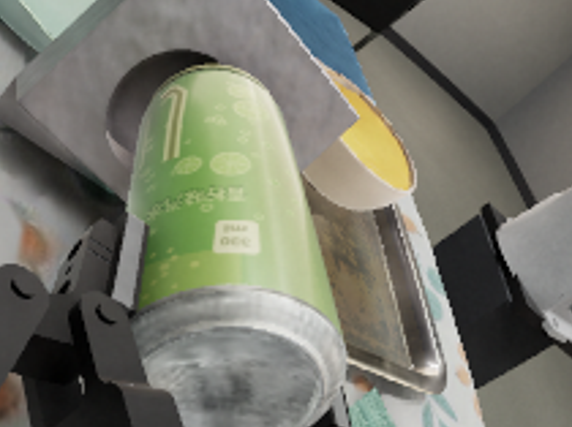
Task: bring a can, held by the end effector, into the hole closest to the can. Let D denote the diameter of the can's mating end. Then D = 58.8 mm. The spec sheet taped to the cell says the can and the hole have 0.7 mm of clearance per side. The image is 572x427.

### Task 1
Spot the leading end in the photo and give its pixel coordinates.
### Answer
(211, 127)
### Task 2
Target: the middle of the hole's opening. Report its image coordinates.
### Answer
(176, 118)
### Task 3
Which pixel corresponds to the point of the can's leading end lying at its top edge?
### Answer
(214, 64)
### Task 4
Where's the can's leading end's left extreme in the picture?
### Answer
(144, 124)
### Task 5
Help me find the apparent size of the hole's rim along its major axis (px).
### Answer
142
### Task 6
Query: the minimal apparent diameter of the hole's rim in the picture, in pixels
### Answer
129
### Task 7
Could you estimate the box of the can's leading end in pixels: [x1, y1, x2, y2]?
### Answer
[144, 64, 278, 185]
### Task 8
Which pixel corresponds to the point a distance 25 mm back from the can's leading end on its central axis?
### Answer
(213, 155)
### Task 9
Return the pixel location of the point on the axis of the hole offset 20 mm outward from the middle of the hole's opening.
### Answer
(188, 136)
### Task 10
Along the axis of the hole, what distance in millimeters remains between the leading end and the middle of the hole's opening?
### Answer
Unclear at this size: probably 0 to 16 mm. A closer look would settle it.
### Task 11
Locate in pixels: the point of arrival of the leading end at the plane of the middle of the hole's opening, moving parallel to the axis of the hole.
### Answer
(205, 119)
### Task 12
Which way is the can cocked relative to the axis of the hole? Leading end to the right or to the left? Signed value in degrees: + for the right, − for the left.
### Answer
14.1
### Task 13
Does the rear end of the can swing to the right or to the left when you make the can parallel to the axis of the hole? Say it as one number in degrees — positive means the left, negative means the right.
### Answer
-14.1
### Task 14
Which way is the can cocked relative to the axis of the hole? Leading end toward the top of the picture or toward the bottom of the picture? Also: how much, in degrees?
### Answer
3.4° up
